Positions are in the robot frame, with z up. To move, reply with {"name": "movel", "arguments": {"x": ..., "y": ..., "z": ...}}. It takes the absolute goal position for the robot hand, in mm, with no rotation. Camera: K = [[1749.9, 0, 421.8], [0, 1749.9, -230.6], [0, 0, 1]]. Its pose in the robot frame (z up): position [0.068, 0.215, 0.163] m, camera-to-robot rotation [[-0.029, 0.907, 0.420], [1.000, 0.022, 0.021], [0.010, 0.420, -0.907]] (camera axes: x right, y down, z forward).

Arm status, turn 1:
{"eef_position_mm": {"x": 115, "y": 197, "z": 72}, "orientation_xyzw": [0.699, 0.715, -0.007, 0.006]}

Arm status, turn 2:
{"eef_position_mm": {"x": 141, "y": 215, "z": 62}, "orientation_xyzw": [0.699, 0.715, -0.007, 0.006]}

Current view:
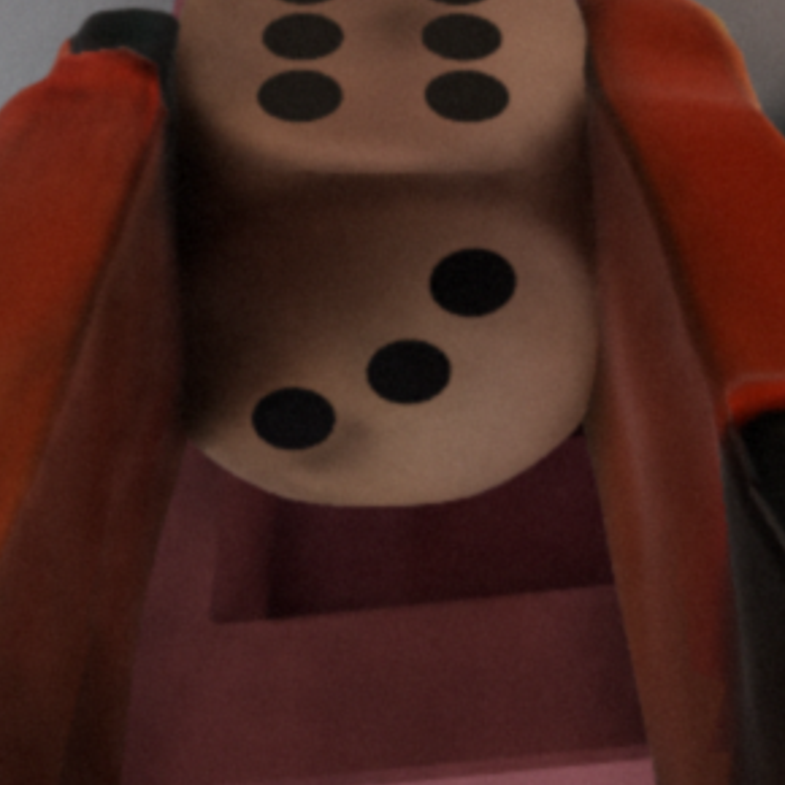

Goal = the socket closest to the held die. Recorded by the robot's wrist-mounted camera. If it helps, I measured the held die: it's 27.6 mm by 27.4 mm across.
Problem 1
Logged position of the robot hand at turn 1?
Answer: {"x": 115, "y": 197, "z": 72}

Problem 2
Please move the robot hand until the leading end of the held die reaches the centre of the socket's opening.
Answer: {"name": "movel", "arguments": {"x": 152, "y": 219, "z": 59}}
